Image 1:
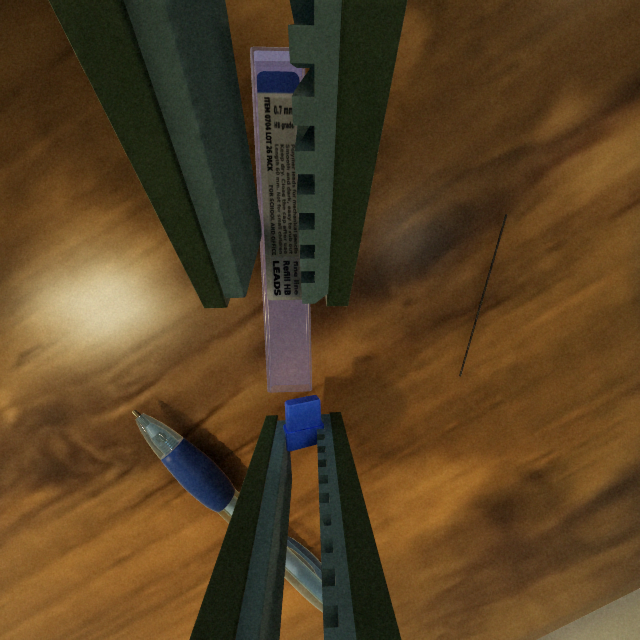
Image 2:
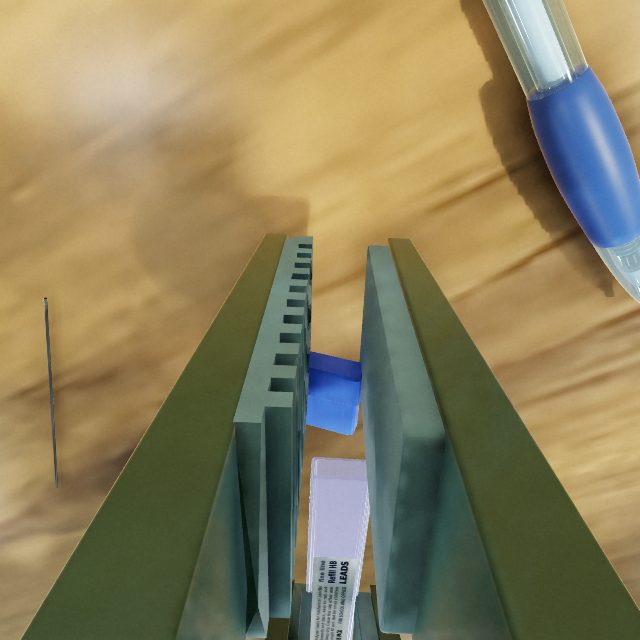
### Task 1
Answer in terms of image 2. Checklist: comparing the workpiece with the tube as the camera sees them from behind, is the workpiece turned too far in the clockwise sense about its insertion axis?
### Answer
Yes

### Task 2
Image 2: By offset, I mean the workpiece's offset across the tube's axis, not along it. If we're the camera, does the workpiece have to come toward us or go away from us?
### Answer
toward us

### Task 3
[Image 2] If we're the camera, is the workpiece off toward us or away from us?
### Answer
away from us

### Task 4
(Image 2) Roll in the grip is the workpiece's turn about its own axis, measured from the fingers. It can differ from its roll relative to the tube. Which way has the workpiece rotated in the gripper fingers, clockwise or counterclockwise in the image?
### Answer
Clockwise

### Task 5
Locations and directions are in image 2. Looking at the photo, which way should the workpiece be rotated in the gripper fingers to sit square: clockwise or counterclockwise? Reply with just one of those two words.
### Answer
counterclockwise

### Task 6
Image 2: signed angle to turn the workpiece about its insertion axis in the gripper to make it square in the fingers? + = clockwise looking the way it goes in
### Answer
-18°

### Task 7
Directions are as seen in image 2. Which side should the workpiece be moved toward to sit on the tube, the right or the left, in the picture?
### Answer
right
